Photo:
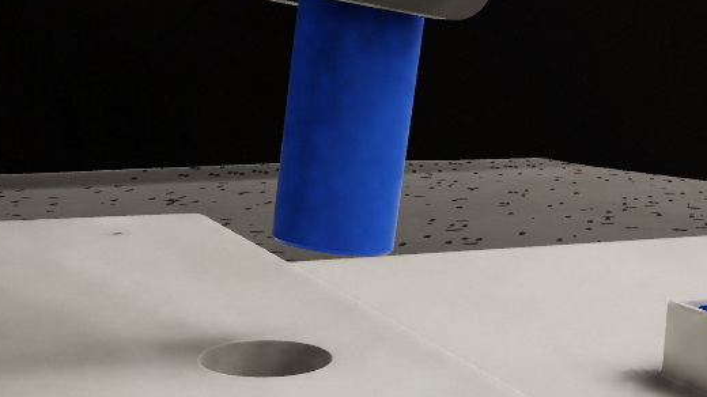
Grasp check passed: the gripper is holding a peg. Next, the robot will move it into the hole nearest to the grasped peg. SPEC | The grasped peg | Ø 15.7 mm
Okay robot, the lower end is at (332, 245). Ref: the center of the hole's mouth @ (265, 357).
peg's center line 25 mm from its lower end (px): (356, 49)
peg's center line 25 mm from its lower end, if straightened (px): (334, 46)
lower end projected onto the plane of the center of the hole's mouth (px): (330, 351)
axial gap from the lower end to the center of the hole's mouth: 14.3 mm
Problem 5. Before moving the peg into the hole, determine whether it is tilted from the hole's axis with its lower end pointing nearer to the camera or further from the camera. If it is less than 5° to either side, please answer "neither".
neither
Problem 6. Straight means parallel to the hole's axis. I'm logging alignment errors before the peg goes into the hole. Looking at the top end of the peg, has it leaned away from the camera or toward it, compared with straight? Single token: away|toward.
away
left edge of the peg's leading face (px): (271, 237)
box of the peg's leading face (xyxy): [271, 234, 392, 257]
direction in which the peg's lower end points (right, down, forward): [-0.14, 0.98, 0.17]
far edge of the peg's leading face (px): (330, 236)
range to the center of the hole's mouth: 14.3 cm
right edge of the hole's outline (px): (331, 356)
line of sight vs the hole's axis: 73.7°
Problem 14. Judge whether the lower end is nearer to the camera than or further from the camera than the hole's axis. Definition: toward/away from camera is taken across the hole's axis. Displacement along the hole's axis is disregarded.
further
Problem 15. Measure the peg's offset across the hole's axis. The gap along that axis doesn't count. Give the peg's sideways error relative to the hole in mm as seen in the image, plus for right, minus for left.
+8.4 mm
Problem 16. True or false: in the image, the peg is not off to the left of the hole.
True
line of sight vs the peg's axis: 81.8°
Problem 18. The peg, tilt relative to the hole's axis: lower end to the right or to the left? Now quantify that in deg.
left, 6.4°
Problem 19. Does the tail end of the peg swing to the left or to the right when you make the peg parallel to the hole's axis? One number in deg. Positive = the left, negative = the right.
6.4
